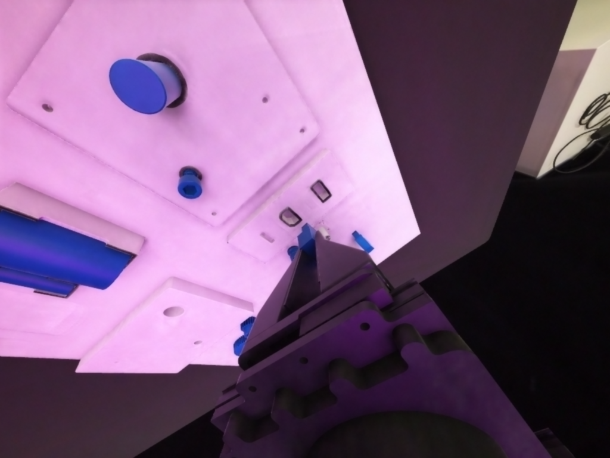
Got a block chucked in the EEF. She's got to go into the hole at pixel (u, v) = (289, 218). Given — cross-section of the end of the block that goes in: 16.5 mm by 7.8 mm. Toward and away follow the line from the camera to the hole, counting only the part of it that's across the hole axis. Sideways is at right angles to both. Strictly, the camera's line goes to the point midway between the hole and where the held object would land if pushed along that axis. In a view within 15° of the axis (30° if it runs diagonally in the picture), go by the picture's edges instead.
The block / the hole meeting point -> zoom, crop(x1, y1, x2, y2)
crop(240, 180, 340, 280)
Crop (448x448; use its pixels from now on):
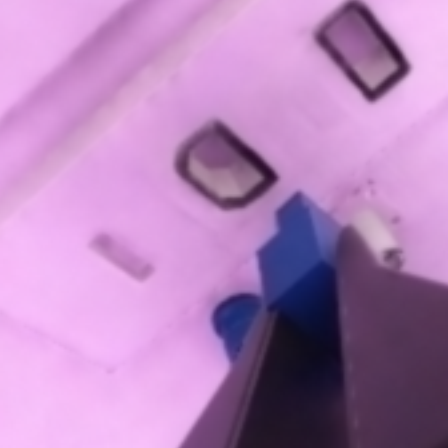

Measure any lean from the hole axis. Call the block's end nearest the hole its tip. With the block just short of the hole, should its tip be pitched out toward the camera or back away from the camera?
Out toward the camera

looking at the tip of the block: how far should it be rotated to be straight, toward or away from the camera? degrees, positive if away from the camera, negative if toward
-12°

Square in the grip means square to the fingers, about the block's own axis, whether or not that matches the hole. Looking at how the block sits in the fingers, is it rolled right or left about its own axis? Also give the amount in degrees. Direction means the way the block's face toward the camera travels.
Left, 5 deg

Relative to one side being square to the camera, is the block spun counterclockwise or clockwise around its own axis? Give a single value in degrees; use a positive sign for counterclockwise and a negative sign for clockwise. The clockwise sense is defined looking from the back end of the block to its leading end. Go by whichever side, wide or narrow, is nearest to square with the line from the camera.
30

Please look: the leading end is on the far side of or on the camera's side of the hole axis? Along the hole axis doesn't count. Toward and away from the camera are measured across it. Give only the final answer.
Camera's side

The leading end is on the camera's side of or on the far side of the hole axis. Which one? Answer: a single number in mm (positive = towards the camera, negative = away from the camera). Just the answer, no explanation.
2

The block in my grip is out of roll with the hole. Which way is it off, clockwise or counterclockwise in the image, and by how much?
Counterclockwise, by 6°.

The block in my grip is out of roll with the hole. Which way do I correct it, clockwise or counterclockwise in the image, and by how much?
Clockwise, by 6°.

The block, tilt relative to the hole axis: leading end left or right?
Right

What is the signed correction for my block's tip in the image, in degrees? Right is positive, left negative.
-8°

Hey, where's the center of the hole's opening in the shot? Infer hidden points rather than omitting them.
[223, 171]

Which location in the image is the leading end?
[315, 231]

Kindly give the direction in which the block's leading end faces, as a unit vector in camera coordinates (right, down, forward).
[-0.12, -0.51, 0.85]

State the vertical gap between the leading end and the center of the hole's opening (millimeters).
30 mm

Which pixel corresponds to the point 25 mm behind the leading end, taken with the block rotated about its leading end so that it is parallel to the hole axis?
[371, 327]

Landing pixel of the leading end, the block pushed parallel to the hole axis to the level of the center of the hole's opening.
[262, 141]

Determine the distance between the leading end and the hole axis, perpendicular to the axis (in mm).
10 mm
